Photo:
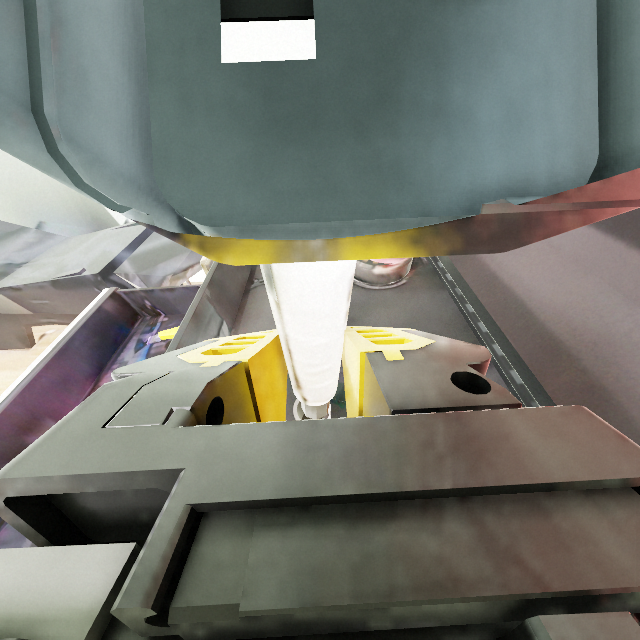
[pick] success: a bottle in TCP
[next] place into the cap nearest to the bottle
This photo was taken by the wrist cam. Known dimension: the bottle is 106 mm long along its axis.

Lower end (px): [315, 406]
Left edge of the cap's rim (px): [297, 412]
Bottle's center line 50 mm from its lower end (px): [313, 353]
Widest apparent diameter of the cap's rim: 31 px
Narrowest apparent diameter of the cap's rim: 29 px
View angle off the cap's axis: 22°
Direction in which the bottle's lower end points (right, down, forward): [0.01, 0.75, 0.66]
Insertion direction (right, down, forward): [0.06, 0.67, 0.74]
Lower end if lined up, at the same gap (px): [311, 406]
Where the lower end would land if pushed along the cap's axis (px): [316, 407]
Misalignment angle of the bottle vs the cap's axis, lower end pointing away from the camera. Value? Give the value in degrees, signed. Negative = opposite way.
-5
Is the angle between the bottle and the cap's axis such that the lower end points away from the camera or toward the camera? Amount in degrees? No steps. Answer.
Toward, 5°
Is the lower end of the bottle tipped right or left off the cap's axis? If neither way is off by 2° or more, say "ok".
Left
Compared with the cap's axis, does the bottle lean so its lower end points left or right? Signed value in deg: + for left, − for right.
4
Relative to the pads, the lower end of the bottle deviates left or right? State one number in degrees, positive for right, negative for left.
-1
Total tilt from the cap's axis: 7°
